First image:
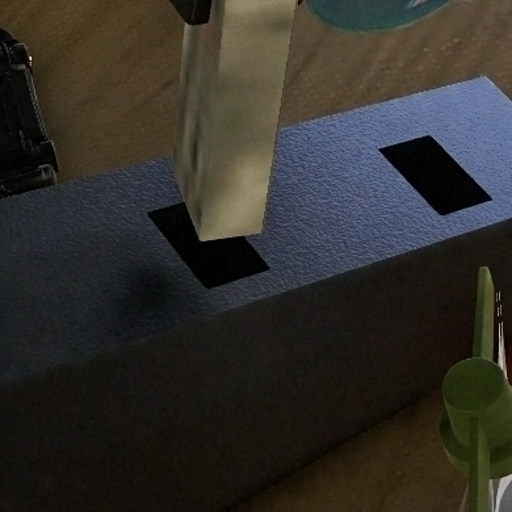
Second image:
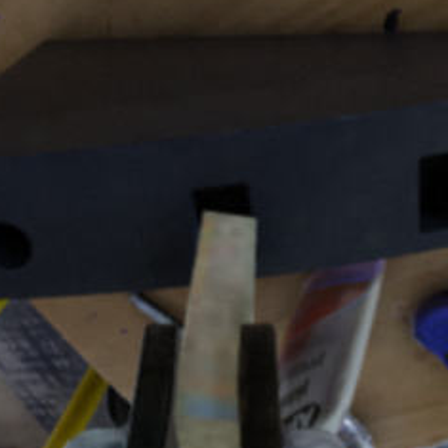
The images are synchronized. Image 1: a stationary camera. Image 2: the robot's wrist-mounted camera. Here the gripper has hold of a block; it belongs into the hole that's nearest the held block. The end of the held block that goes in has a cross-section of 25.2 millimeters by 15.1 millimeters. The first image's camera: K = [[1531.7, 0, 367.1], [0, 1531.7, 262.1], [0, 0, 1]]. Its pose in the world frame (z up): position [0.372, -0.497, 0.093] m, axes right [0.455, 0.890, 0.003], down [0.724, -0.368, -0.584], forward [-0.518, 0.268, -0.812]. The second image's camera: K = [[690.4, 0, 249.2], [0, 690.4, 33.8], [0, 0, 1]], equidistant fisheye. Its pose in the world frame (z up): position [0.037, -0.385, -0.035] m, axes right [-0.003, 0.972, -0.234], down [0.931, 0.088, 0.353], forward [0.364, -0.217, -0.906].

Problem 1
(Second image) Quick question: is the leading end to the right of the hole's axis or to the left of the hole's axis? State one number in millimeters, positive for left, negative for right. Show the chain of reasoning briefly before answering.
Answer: Leading end at [224, 249], hole at [223, 226]
Gap along the axis ≈ 12.6 mm
Pushed straight in, it lands at [222, 226]
Its miss has a component of 0.2 px left
Scale that way ≈ 3.31 px/mm
Offset = 0.2 / 3.31 = 0.1 mm
So: 0.1
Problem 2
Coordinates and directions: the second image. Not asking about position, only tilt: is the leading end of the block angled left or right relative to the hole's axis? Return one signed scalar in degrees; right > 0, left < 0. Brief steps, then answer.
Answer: Leading end at [224, 249]
50 mm back along its center line: [210, 371]
If it were straight, that would be at [230, 371]
The difference has a component of 19.9 px left
At about 4.44 px/mm, that's 19.9 / 4.44 = 4.5 mm
Its back end leans asin(4.5 / 50) = 5° that way, so its leading end points right
So: 5
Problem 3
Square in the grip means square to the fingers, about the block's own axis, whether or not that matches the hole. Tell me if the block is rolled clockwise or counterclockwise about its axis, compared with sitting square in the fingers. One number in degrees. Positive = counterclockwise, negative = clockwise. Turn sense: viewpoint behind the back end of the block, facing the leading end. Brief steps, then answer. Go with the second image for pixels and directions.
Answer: Across its leading end, its midline runs from [197, 245] to [250, 253]
Square in the fingers, that would run from [197, 249] to [250, 249]
So it's rolled about 10° clockwise
So: -10
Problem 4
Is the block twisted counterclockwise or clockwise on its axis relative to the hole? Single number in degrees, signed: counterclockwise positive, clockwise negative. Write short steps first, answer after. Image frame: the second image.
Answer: Across its leading end, its midline runs from [197, 245] to [250, 253]
Matched to the hole, that would run from [198, 251] to [250, 247]
So it's rolled about 15° clockwise
So: -15
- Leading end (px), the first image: [216, 201]
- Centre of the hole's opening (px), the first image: [208, 240]
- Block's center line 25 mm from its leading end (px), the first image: [225, 117]
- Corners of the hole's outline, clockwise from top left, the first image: [145, 212], [209, 195], [271, 269], [206, 289]
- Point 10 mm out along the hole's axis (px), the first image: [215, 209]
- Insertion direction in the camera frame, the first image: [-0.23, 0.72, 0.66]
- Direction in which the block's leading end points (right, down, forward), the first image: [-0.15, 0.70, 0.70]
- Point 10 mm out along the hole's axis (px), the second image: [223, 244]
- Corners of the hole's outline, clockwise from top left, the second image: [186, 190], [246, 182], [257, 259], [200, 266]
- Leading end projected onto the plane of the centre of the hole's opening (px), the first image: [208, 241]
